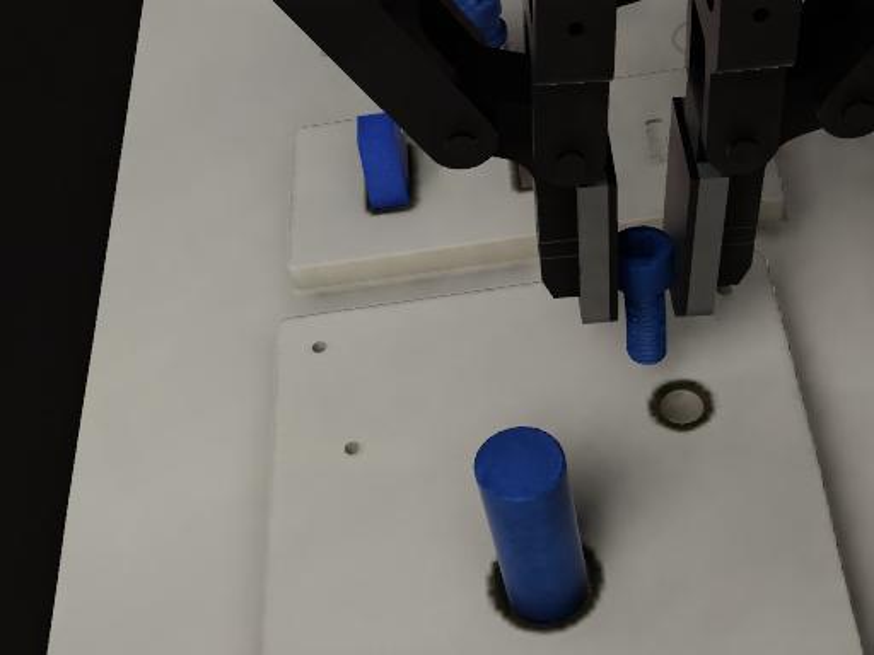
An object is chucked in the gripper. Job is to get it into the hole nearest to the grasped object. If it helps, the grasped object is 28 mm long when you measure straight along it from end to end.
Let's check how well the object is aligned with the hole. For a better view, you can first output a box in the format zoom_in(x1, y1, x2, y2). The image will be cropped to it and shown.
zoom_in(520, 160, 810, 450)
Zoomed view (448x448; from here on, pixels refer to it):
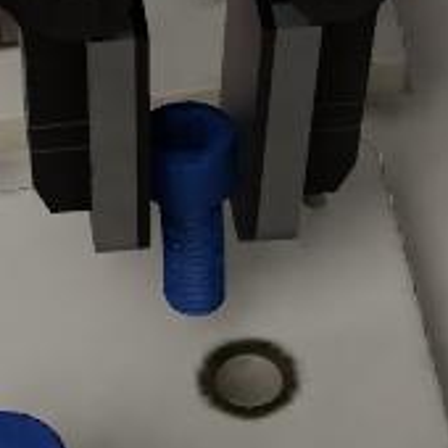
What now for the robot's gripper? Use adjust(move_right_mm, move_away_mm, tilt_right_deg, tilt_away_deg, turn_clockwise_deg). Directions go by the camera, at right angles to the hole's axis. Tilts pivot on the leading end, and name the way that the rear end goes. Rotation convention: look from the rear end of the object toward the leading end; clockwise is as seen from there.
adjust(6.1, -3.4, -1, -7, 0)
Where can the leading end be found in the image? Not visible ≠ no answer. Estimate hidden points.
(194, 295)
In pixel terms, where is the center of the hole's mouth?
(248, 378)
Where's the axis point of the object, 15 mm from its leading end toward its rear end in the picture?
(189, 210)
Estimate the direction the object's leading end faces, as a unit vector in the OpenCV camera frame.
[0.14, 0.73, 0.67]
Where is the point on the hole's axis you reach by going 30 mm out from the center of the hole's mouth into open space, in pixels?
(238, 232)
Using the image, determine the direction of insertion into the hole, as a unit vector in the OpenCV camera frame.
[0.17, 0.64, 0.75]
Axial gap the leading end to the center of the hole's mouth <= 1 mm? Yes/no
No
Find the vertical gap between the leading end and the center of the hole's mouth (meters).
0.014
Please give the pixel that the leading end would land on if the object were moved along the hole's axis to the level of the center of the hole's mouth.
(201, 361)
